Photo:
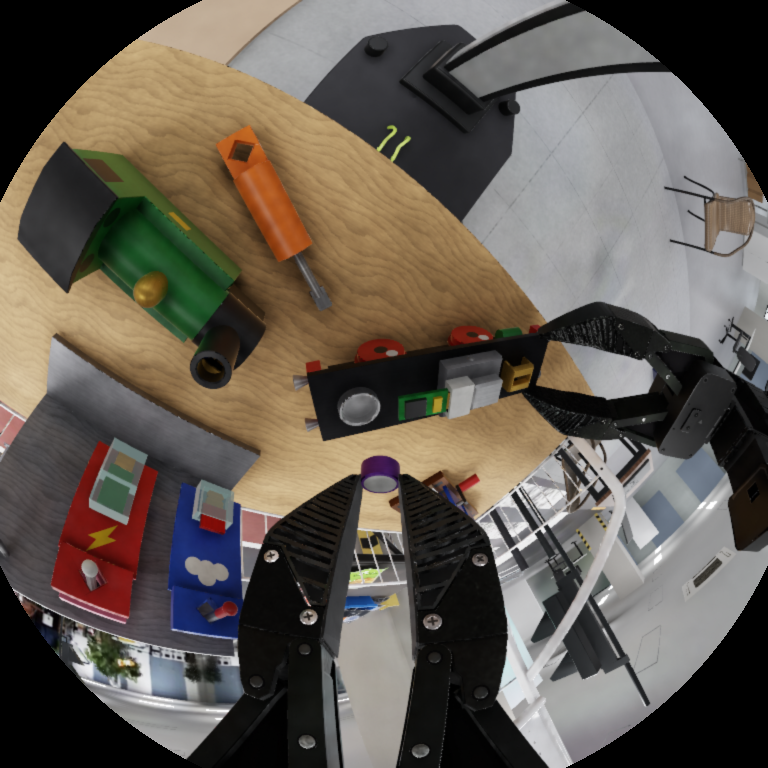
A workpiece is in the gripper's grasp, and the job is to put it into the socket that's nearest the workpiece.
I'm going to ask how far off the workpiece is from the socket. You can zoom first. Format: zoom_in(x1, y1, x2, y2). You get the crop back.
zoom_in(310, 360, 460, 510)
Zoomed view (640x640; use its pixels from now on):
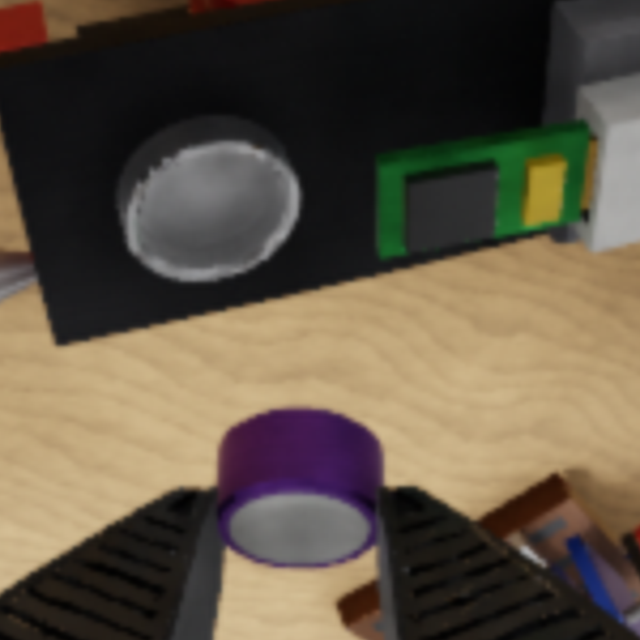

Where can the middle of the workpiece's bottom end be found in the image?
(300, 452)

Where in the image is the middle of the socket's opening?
(213, 215)

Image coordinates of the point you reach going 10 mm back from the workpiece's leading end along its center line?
(299, 530)

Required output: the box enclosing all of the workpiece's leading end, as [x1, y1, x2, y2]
[218, 403, 383, 496]

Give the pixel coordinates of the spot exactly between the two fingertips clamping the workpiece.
(300, 509)

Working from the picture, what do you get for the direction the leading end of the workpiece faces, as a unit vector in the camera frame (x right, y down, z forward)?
[0.01, -0.63, 0.77]

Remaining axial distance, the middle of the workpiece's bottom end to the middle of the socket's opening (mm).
36.2 mm

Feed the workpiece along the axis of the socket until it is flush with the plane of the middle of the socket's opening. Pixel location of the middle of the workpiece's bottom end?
(226, 238)

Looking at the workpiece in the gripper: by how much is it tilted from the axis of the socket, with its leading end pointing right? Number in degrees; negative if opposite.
17

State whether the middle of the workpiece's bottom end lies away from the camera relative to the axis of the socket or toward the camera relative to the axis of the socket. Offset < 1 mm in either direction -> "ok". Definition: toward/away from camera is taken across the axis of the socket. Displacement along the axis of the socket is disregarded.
Away

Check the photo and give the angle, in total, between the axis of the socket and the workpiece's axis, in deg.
17°
